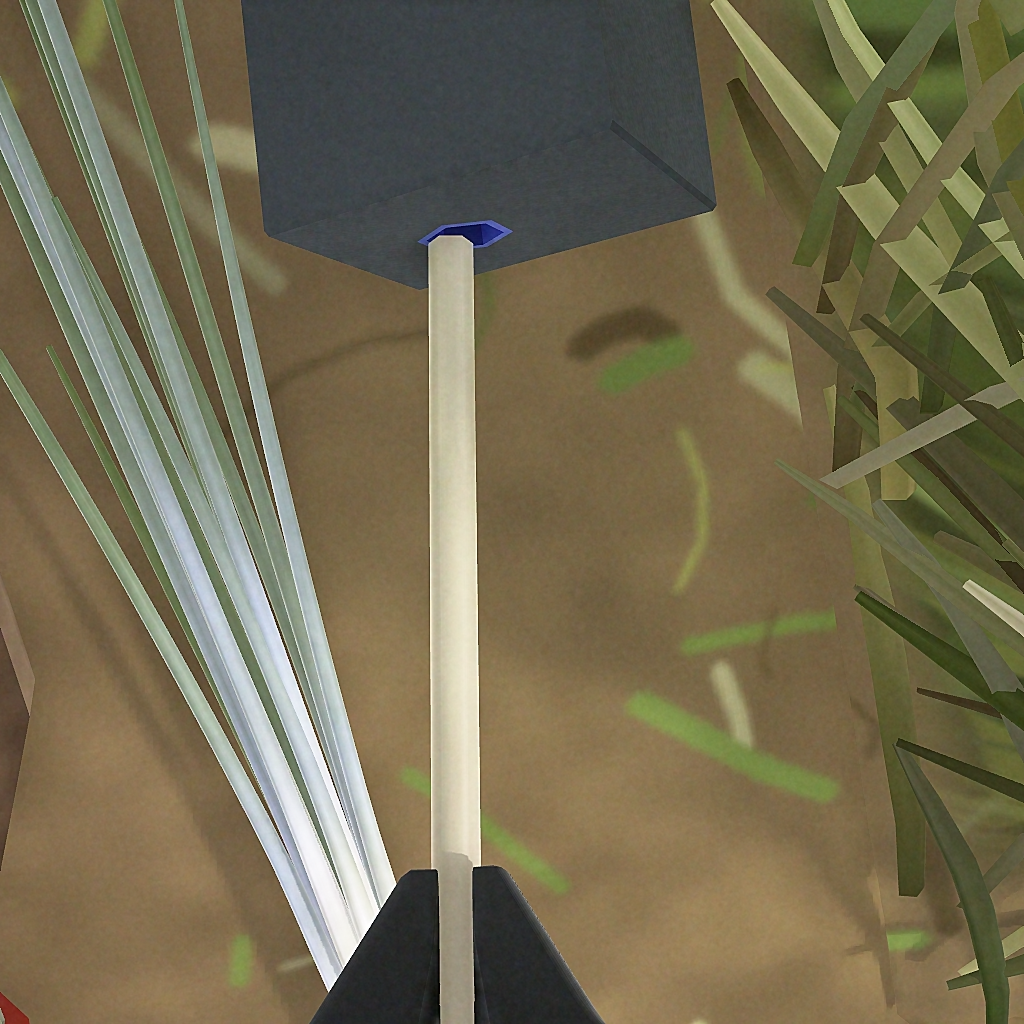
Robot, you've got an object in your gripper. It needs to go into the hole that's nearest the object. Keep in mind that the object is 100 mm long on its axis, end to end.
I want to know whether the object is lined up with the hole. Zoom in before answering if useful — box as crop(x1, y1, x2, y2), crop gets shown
crop(300, 190, 590, 480)
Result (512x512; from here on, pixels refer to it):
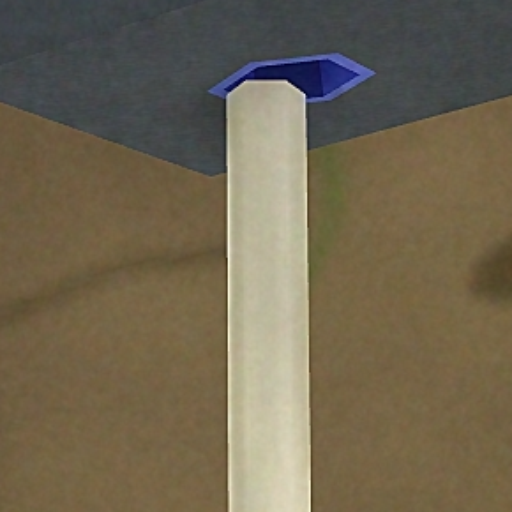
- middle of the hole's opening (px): (291, 82)
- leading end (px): (266, 94)
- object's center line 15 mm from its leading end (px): (268, 331)
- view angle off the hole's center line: 72°
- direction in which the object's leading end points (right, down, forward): [-0.02, -0.98, 0.19]
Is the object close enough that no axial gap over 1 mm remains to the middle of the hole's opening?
yes
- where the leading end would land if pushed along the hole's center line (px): (265, 85)
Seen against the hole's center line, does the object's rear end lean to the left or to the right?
left
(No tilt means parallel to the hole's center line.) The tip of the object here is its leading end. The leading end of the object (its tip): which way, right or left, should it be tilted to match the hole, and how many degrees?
Left, 6°
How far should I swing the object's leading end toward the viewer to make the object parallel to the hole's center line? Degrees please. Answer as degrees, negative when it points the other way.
6
